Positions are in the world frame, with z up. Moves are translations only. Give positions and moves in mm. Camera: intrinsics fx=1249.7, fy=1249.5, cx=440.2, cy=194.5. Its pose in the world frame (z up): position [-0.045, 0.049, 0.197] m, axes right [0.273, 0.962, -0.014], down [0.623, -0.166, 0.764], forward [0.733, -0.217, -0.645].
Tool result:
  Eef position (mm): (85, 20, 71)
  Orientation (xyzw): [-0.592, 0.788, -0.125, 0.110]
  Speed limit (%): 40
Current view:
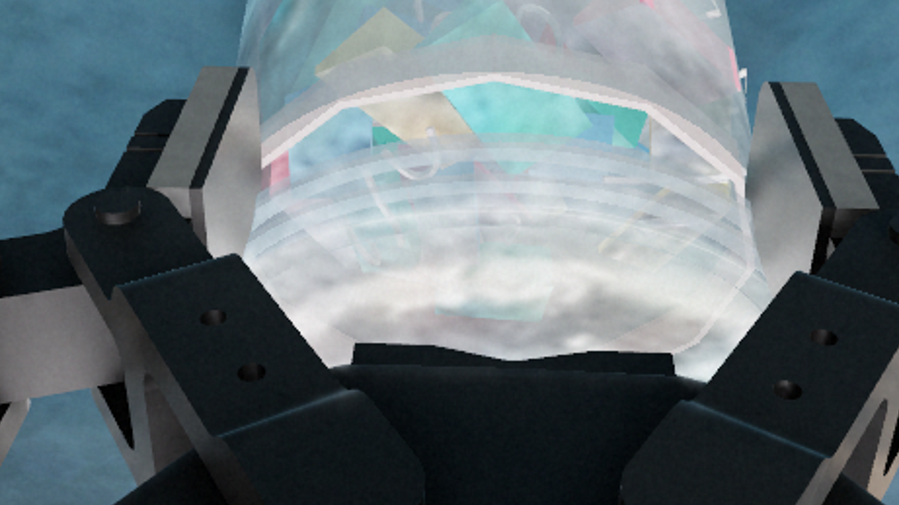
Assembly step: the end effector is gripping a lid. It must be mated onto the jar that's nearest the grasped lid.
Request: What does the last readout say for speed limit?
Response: 40%

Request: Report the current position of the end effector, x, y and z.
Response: (85, 20, 71)

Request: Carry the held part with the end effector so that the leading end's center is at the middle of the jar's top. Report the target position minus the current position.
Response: (0, -1, -13)
